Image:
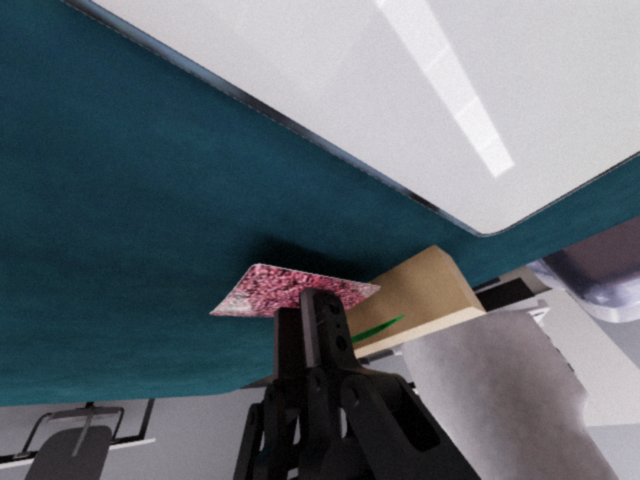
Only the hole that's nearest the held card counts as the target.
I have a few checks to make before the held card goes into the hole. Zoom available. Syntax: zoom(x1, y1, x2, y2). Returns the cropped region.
zoom(190, 160, 500, 470)
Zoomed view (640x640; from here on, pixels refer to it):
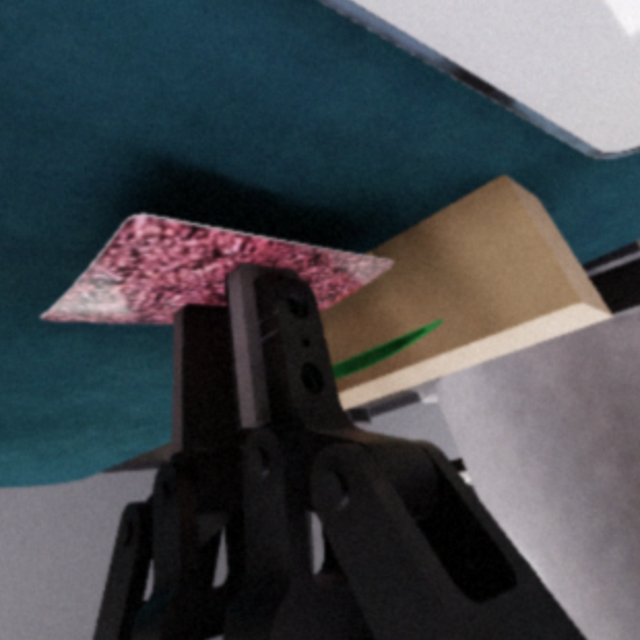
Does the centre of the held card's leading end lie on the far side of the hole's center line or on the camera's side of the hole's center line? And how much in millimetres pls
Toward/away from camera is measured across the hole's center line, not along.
1.4 mm to the far side
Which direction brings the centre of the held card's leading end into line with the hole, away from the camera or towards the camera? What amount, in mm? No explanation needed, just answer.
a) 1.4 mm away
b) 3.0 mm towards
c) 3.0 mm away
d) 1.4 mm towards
d
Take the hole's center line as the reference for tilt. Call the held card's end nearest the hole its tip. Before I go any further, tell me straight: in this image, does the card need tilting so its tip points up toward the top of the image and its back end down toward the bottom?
No
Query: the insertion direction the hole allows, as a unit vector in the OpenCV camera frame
[0.75, 0.33, 0.57]
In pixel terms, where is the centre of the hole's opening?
(356, 363)
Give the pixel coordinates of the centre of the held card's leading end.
(334, 300)
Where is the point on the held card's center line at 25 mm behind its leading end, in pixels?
(281, 295)
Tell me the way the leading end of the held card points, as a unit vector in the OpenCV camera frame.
[0.76, 0.24, 0.60]
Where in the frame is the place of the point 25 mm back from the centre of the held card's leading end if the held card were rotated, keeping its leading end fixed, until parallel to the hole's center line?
(282, 287)
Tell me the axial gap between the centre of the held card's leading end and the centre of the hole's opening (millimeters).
12.9
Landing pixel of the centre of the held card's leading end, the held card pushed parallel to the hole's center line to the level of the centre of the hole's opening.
(358, 305)
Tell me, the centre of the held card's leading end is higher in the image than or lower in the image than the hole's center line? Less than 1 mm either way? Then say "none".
Higher
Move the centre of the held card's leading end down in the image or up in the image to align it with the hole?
Down
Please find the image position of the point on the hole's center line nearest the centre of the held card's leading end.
(331, 360)
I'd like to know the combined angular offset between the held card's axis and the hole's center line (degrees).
6
